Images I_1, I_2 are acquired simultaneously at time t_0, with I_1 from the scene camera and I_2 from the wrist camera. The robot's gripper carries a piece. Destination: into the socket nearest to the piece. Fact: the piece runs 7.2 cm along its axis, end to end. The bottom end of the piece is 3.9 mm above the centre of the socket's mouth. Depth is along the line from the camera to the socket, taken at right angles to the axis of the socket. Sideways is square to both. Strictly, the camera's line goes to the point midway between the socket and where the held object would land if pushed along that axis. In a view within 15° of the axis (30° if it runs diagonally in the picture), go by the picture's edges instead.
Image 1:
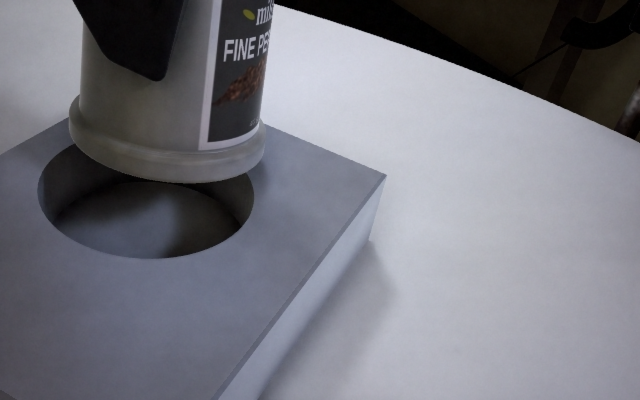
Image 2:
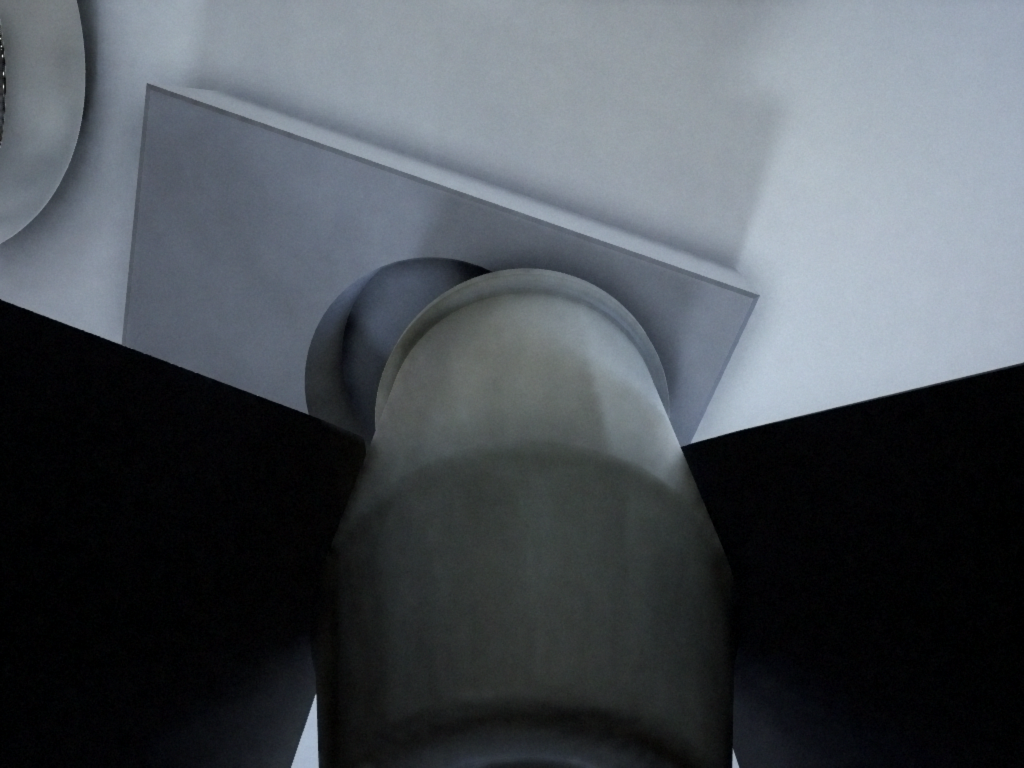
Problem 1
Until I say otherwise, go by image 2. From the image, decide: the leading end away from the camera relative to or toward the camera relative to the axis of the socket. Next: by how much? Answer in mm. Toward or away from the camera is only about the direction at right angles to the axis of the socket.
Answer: Toward, 7 mm
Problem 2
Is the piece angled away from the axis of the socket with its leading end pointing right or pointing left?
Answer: Left
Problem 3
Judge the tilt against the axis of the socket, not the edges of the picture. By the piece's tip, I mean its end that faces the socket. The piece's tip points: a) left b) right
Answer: a
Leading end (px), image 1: (169, 138)
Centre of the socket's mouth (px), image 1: (149, 186)
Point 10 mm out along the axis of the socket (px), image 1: (149, 151)
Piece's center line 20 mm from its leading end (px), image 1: (176, 60)
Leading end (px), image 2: (521, 411)
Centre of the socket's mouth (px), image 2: (436, 401)
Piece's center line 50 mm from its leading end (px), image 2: (531, 628)
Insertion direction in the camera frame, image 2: [0.14, -0.34, 0.93]
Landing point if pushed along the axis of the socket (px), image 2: (524, 402)
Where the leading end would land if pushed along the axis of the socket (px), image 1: (169, 151)
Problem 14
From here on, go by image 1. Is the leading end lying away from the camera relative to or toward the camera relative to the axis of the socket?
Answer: Away
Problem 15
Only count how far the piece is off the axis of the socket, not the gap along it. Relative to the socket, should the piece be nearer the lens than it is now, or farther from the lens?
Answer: Nearer
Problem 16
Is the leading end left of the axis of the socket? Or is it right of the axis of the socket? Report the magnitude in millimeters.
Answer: Right, 4 mm
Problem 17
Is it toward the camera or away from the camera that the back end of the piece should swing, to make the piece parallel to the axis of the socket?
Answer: Toward
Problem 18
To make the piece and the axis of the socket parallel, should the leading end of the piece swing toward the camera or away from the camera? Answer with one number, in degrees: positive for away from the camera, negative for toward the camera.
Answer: 7.8
